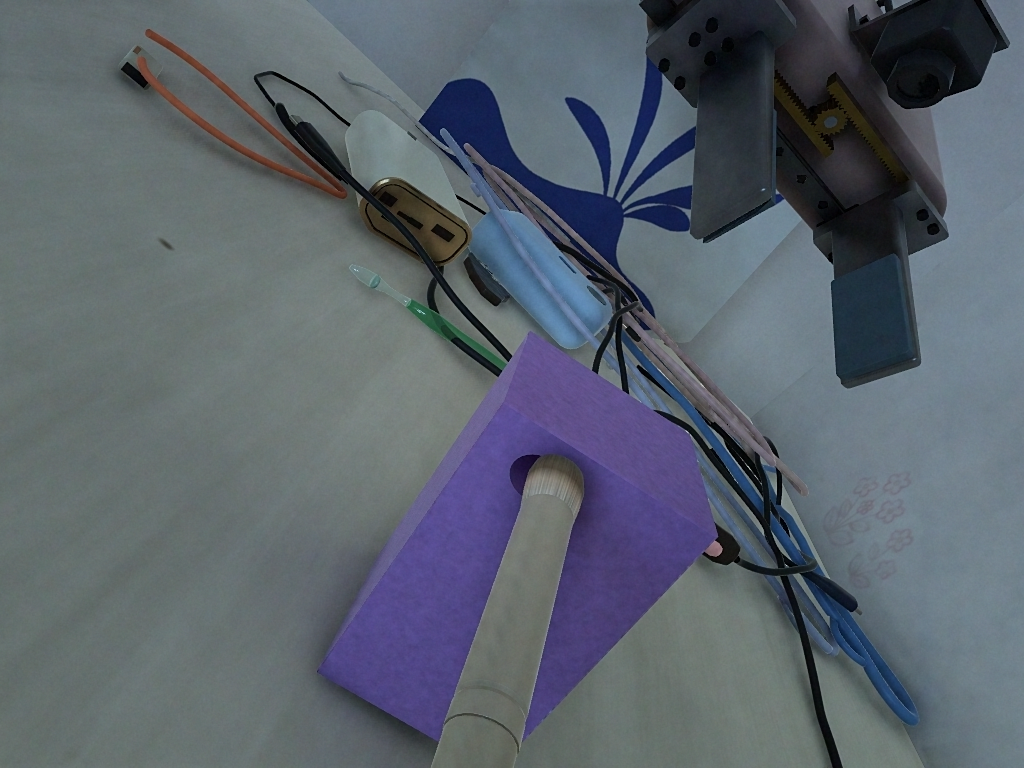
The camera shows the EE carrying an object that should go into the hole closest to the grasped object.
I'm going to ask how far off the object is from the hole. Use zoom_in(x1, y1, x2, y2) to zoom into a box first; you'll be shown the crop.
zoom_in(470, 390, 710, 630)
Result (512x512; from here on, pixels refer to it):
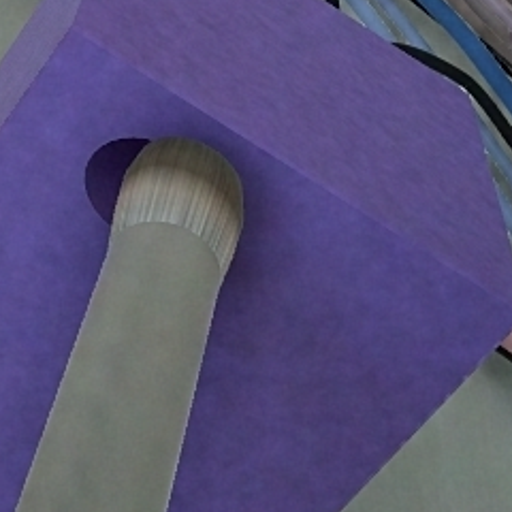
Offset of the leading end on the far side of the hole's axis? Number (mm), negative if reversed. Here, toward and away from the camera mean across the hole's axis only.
-4
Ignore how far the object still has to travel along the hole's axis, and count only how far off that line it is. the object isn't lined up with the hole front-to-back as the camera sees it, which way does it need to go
back, away from the camera
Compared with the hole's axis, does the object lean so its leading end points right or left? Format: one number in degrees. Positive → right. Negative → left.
5
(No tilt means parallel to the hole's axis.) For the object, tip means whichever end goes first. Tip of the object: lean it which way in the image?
Left
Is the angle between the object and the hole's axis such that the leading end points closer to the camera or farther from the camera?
closer
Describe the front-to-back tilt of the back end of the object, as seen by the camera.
Leaning away from the camera
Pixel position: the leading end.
(193, 165)
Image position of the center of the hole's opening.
(146, 191)
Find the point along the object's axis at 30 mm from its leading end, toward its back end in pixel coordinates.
(113, 438)
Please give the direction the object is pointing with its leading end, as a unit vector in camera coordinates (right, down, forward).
[0.23, -0.47, 0.85]
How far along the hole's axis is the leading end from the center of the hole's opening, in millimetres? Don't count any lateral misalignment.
1 mm
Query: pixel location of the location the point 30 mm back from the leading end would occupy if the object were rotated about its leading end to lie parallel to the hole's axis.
(163, 398)
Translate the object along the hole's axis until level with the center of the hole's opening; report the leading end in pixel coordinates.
(194, 160)
